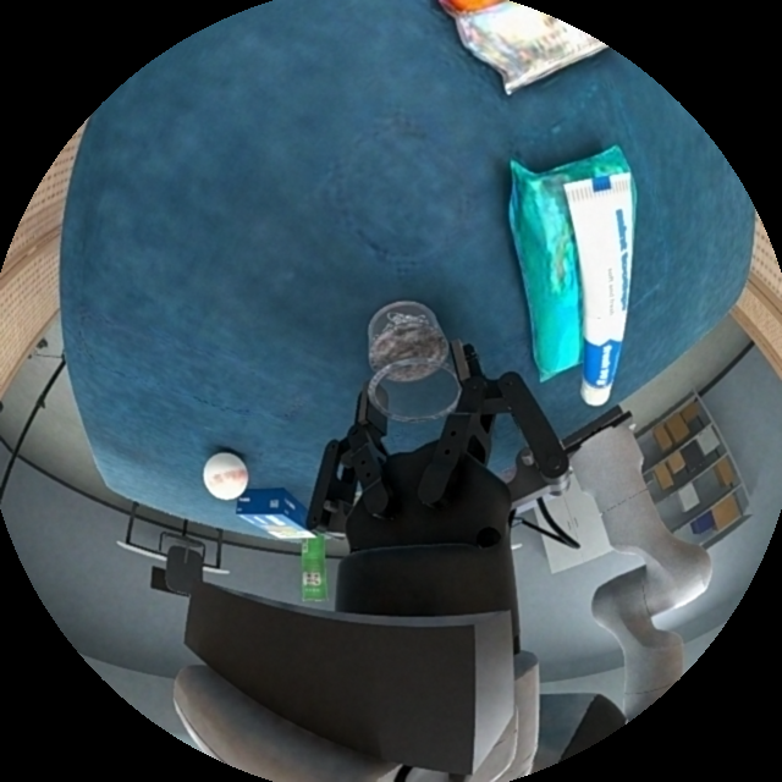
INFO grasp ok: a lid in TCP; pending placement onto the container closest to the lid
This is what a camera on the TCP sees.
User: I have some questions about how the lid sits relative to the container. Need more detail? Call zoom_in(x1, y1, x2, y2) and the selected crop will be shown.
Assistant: zoom_in(320, 290, 480, 450)
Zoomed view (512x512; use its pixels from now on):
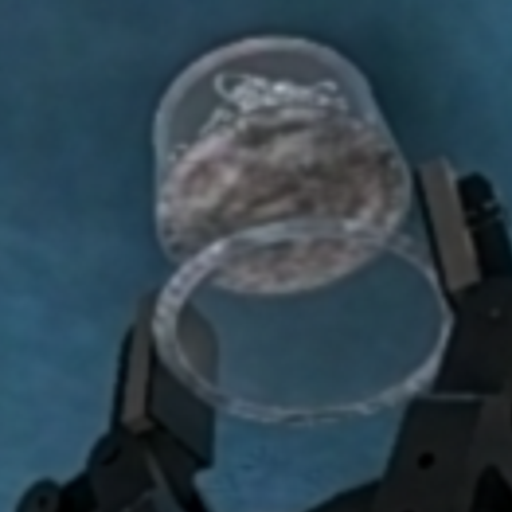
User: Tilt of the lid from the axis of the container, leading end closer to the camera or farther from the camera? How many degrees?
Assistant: 2° farther
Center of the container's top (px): x=284, y=208
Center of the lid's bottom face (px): x=308, y=312
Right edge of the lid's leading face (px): x=459, y=290
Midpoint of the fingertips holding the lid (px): x=307, y=261
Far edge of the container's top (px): x=303, y=292
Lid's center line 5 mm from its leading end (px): x=310, y=331
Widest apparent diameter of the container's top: 258 px
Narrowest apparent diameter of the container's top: 187 px
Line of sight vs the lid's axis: 49°
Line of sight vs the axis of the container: 43°
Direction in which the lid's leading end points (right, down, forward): [0.00, -0.76, 0.65]
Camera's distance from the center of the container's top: 20.4 cm
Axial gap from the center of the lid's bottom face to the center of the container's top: 34 mm
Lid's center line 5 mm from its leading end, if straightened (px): x=313, y=331
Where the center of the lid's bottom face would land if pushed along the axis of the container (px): x=283, y=199
